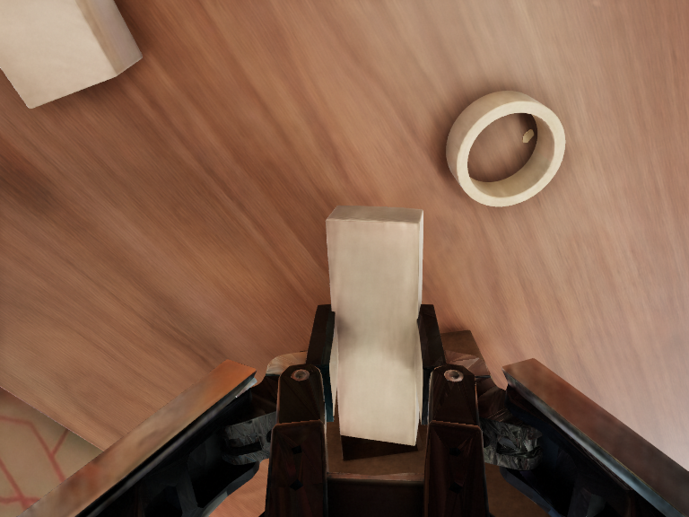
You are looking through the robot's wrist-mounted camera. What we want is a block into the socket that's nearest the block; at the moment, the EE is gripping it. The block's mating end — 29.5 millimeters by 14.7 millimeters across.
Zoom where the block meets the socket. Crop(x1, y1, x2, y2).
crop(230, 160, 560, 490)
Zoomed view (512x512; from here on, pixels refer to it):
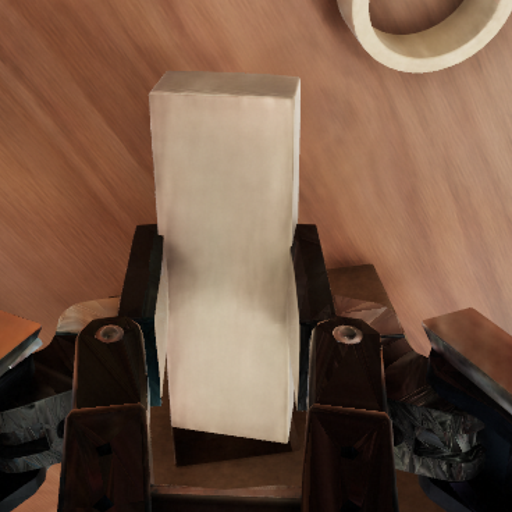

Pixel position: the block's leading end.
(233, 414)

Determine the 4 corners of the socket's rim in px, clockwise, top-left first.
(169, 409), (286, 394), (301, 450), (175, 467)

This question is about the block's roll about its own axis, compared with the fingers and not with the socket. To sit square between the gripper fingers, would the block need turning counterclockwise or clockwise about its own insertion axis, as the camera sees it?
Counterclockwise

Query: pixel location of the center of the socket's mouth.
(233, 429)

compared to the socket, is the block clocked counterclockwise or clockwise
clockwise

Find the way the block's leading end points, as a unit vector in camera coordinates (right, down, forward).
[0.06, 0.91, 0.42]

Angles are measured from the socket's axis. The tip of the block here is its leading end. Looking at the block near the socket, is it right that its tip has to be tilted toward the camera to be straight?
No

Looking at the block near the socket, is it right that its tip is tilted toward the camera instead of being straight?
Yes

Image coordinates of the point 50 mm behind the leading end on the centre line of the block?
(228, 248)

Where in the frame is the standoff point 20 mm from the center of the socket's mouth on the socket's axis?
(229, 378)

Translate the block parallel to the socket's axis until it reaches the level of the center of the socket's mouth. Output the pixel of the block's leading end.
(234, 430)
